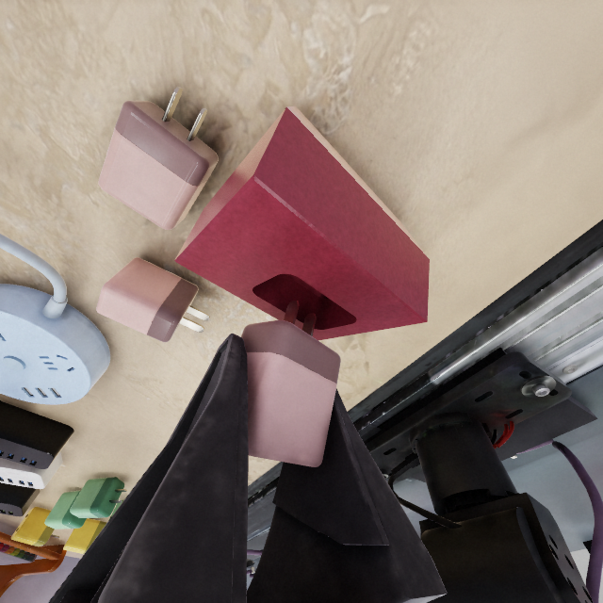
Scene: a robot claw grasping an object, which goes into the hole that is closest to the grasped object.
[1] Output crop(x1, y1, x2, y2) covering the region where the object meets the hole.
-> crop(190, 180, 450, 440)
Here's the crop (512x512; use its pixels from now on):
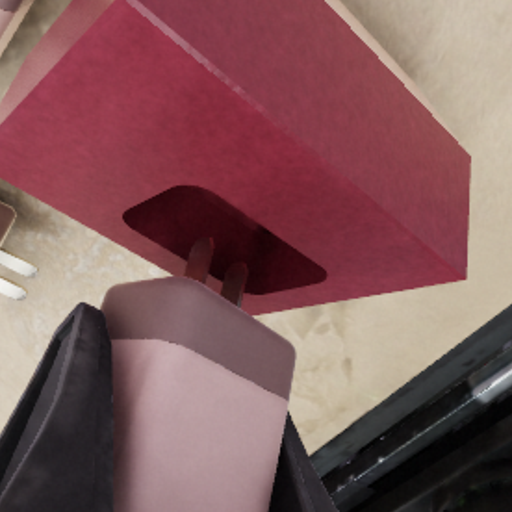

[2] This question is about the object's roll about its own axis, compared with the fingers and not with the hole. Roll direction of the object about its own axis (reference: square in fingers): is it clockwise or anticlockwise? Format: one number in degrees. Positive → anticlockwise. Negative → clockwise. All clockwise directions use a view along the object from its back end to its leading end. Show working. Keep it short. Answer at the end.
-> Across its leading end, its midline runs from [203, 237] to [240, 264]
Square in the fingers, that would run from [199, 238] to [244, 264]
So it's rolled about 10° clockwise
Answer: -10

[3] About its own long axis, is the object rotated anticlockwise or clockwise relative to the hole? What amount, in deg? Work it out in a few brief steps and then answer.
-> Across its leading end, its midline runs from [203, 237] to [240, 264]
Matched to the hole, that would run from [199, 238] to [244, 264]
So it's rolled about 9° clockwise
Answer: clockwise, 9 degrees

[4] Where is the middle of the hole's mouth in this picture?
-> [225, 248]

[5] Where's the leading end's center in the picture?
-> [222, 251]

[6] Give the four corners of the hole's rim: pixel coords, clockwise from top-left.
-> [112, 217], [191, 177], [339, 279], [248, 297]

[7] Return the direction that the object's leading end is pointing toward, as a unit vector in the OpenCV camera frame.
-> [0.22, -0.87, 0.44]

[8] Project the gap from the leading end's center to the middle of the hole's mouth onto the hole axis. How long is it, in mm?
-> 1.1 mm

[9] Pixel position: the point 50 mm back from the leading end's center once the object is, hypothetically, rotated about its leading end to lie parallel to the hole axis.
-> [161, 475]

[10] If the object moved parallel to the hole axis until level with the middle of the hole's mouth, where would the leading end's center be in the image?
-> [223, 247]

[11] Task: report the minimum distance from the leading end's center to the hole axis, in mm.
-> 0.5 mm
